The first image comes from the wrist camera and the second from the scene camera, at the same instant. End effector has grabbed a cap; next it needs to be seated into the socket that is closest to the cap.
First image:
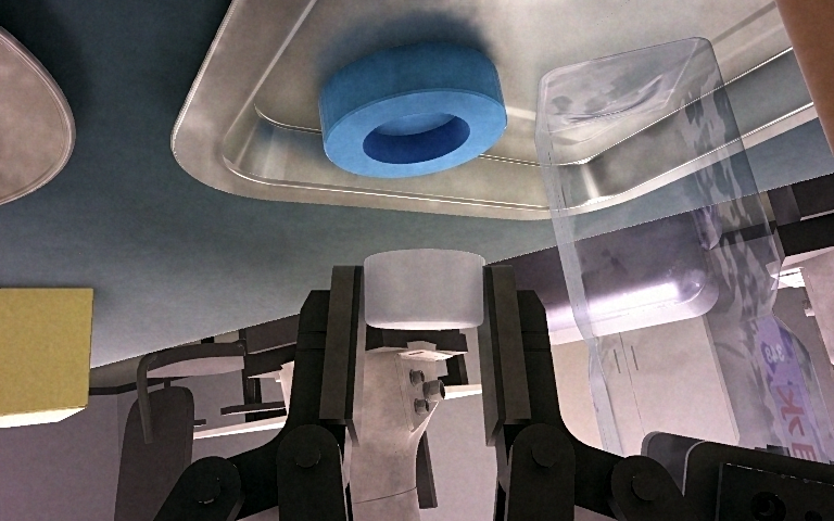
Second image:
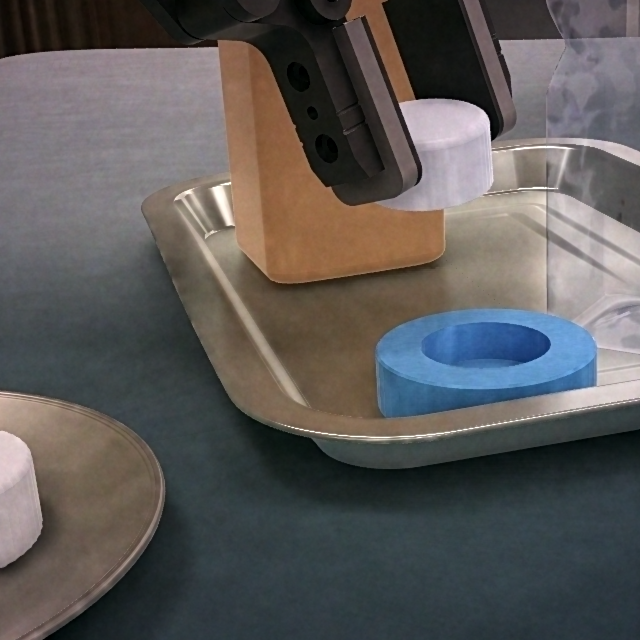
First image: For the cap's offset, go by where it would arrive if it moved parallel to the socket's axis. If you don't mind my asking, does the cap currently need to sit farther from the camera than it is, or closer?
farther

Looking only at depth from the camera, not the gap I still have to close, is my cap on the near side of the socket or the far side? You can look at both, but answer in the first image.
It's on the near side.

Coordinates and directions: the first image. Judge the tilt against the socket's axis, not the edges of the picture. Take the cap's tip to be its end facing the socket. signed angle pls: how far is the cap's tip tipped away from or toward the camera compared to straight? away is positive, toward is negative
-4°

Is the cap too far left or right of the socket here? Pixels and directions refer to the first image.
left

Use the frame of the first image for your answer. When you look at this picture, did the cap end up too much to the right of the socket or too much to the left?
left

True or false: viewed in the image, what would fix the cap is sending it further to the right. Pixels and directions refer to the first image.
True

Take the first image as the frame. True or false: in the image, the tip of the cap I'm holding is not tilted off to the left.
True

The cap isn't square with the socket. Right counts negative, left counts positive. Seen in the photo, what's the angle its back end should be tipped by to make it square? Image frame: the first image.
-9°
